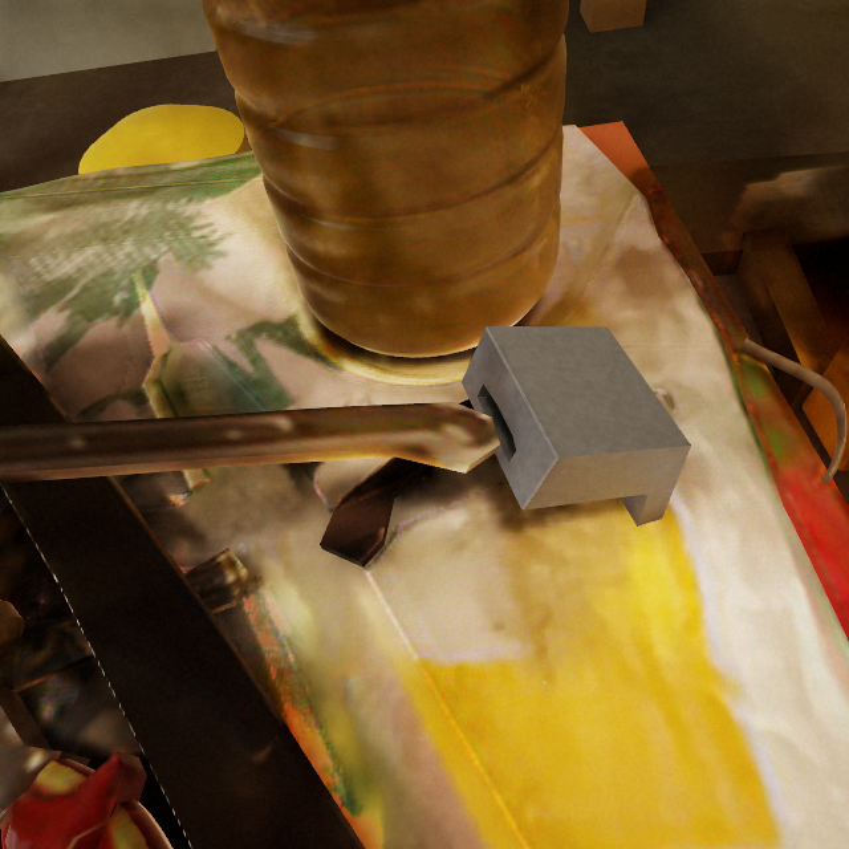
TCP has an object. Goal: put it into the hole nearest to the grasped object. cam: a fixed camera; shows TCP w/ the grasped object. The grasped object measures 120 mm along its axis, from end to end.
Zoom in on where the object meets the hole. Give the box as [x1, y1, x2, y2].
[80, 150, 530, 600]
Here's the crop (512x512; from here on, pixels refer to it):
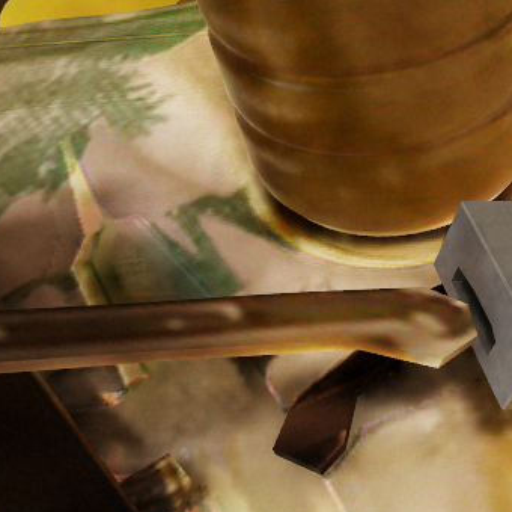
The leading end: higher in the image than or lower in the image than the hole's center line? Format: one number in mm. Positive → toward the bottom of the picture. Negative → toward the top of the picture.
2.5
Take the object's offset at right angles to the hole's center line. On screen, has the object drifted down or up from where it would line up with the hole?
Down
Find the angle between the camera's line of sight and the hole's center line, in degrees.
60°
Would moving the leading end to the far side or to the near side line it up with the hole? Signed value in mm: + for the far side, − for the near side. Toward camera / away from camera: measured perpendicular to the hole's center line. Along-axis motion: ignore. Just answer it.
1.3
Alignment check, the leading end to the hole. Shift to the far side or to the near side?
Far side
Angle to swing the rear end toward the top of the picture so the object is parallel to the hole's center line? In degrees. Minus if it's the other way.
0
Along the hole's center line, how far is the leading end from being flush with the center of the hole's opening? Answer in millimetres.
1.2 mm
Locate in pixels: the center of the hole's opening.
(473, 308)
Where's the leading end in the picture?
(472, 321)
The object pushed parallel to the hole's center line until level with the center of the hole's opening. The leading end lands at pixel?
(477, 321)
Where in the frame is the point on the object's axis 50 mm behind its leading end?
(203, 342)
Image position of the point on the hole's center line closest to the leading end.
(468, 308)
